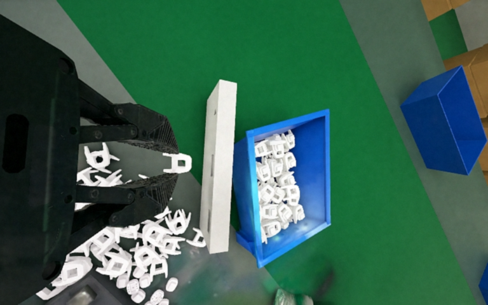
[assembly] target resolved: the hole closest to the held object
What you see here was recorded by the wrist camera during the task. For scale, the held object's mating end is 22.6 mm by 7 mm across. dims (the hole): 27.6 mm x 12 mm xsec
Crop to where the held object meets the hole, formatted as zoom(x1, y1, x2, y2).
zoom(130, 110, 230, 210)
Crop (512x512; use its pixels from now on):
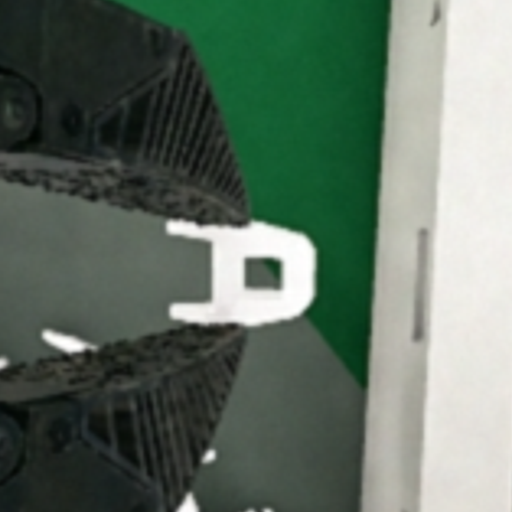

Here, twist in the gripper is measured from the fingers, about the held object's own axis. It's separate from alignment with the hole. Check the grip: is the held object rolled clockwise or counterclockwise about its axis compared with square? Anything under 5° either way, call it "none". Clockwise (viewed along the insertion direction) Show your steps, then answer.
Across its leading end, its midline runs from x=312, y=307 to x=313, y=243
Square in the fingers, that would run from x=310, y=308 to x=314, y=242
So it's rolled about 17° clockwise
Final answer: clockwise

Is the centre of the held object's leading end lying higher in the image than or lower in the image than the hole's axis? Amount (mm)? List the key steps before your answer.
Leading end at x=312, y=275, hole at x=420, y=286
Gap along the axis ≈ 26.2 mm
Pushed straight in, it lands at x=430, y=280
Its miss has a component of 6.7 px toward the top of the picture
Scale that way ≈ 4.25 px/mm
Offset = 6.7 / 4.25 = 1.6 mm
Final answer: higher, 1.6 mm

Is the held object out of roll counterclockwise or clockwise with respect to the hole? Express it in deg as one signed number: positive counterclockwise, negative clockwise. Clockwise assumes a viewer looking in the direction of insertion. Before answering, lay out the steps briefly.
Across its leading end, its midline runs from x=312, y=307 to x=313, y=243
Matched to the hole, that would run from x=310, y=308 to x=314, y=242
So it's rolled about 16° clockwise
Final answer: -16

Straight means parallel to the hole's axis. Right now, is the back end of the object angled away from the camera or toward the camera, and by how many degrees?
Away from the camera, 13 degrees

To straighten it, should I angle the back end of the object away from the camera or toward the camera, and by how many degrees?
Toward the camera, 13 degrees

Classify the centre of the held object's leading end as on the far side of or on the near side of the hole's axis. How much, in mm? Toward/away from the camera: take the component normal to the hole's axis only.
Unclear from this view: probably between 19.0 mm to the near side and 3.0 mm to the near side. I'd look again from closer, or from another side.

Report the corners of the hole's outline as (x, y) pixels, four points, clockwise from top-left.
x=418, y=230, x=428, y=229, x=422, y=346, x=412, y=341

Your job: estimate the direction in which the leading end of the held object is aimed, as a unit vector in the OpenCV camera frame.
[0.99, 0.05, 0.15]

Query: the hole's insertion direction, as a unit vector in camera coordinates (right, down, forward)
[0.93, 0.06, 0.37]

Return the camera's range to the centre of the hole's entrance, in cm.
22.3 cm

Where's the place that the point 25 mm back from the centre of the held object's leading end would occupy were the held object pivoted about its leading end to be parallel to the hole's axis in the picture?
x=188, y=270
